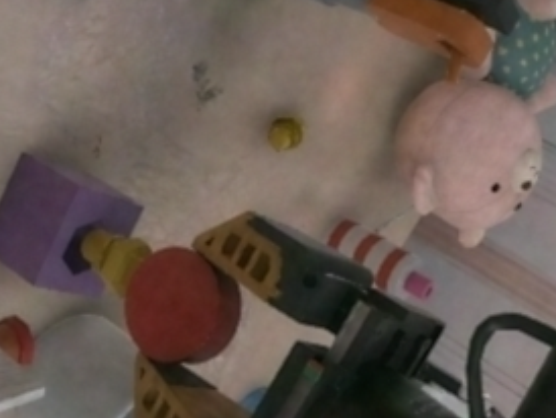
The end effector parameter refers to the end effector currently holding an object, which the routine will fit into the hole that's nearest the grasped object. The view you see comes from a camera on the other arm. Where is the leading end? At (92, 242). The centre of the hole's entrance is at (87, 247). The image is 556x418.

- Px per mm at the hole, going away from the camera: 1.4
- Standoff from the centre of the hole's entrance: 1.8 mm
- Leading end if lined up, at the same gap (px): (89, 249)
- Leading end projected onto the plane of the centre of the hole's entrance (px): (89, 241)
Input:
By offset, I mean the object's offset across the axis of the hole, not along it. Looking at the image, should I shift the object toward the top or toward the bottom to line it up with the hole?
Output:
Shift it toward the bottom of the image.
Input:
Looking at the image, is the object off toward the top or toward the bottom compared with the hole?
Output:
It's off toward the top of the image.
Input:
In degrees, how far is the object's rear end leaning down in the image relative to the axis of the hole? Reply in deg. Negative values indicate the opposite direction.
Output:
1
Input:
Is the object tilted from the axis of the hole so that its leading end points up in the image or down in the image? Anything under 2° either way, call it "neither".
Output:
neither
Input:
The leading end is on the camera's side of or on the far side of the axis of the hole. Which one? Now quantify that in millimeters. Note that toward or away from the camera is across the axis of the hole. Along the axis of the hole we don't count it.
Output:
1.0 mm to the camera's side
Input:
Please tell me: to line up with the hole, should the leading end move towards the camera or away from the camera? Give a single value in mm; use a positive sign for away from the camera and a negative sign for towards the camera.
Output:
1.0
